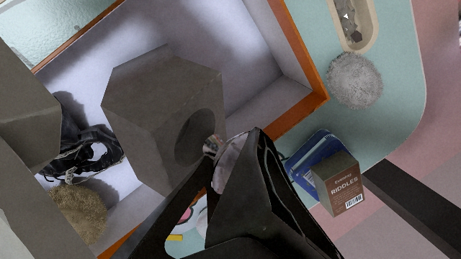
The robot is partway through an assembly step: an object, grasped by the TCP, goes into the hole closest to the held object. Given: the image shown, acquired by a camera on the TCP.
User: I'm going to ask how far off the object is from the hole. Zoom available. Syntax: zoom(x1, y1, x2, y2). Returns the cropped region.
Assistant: zoom(140, 70, 260, 190)
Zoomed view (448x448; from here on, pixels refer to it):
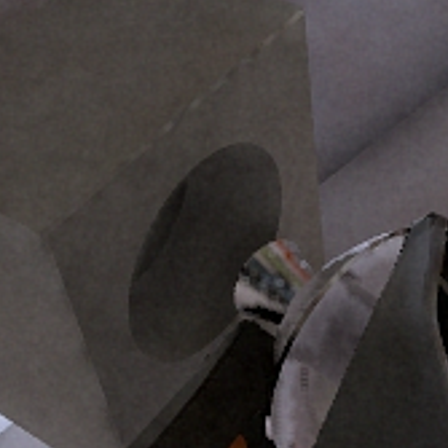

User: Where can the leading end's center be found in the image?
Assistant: [263, 275]

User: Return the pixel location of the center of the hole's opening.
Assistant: [211, 254]

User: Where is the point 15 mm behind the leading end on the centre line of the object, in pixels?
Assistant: [335, 326]

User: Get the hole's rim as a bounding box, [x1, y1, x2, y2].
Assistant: [128, 142, 281, 363]

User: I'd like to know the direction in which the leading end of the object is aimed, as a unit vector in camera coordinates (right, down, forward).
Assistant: [-0.71, -0.44, 0.55]

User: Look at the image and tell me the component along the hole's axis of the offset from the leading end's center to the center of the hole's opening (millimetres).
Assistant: 9.3 mm

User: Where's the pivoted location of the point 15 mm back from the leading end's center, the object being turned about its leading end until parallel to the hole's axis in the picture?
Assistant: [348, 317]

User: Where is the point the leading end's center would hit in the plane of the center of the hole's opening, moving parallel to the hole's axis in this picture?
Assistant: [214, 251]

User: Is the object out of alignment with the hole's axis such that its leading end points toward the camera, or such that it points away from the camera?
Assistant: away

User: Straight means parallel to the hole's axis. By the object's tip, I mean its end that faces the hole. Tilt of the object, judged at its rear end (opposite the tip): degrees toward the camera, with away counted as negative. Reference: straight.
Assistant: 8.4°

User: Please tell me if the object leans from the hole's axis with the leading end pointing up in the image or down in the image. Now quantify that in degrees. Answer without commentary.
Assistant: up, 7.3°

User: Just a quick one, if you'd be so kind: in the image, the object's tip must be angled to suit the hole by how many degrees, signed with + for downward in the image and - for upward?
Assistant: +7.3°

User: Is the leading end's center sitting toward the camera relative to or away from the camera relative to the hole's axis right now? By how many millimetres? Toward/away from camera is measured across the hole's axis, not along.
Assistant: away, 0.5 mm

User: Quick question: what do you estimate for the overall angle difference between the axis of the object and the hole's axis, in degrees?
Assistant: 11.0°
